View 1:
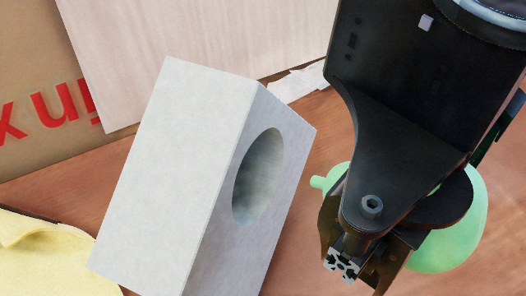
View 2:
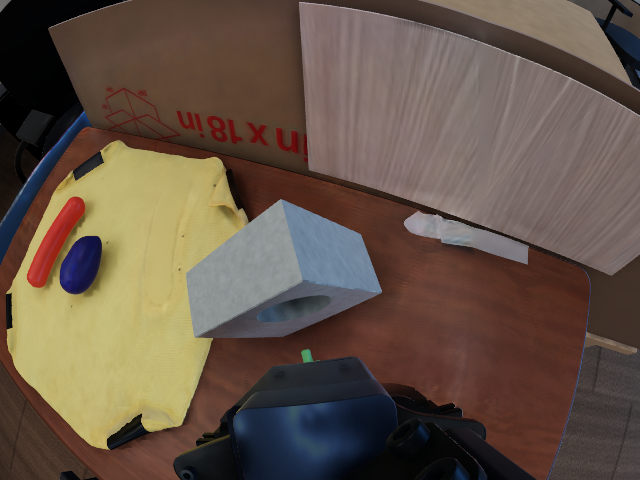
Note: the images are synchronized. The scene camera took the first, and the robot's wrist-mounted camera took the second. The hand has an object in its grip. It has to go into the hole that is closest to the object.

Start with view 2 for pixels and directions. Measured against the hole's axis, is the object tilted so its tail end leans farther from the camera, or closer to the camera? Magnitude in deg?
6 degrees closer
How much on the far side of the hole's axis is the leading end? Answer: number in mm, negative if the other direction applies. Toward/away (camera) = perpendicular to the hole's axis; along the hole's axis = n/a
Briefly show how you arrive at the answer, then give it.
View 2: leading end at (305, 350), hole at (294, 310)
View 1: leading end at (311, 180), hole at (259, 177)
Let g be the gap along the axis, d the offset away from view 2's camera, and s the offset to the right in view 2
s ≈ -0.2 mm
In view 2 it looks 20.0 mm out along the axis: 0.97 g + 0.25 d = 20.0
In view 1 it looks -5.4 mm across the axis (down is positive): 0.64 d - 0.77 s = -5.4
Solving: g = 22.9 mm, d = -8.7 mm
Answer: -8.7
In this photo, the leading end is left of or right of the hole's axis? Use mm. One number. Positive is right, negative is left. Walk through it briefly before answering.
Leading end at (305, 350), hole at (294, 310)
Gap along the axis ≈ 22.8 mm
Pushed straight in, it lands at (293, 306)
Its miss has a component of 0.4 px left
Scale that way ≈ 1.96 px/mm
Offset = 0.4 / 1.96 = 0.2 mm
Answer: -0.2
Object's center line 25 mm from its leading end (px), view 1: (376, 197)
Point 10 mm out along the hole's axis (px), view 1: (281, 185)
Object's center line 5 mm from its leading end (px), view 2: (307, 359)
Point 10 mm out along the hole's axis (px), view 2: (299, 328)
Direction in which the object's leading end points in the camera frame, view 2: [-0.27, -0.81, 0.52]
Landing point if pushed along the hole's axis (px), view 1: (257, 161)
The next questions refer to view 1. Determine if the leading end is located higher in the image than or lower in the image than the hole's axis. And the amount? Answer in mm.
5.5 mm higher
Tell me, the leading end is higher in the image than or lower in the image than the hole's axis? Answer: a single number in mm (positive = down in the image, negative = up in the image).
-5.5
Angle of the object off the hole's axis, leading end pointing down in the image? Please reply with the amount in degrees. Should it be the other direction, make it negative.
+4
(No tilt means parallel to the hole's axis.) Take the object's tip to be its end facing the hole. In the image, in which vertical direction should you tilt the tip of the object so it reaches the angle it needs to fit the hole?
Up
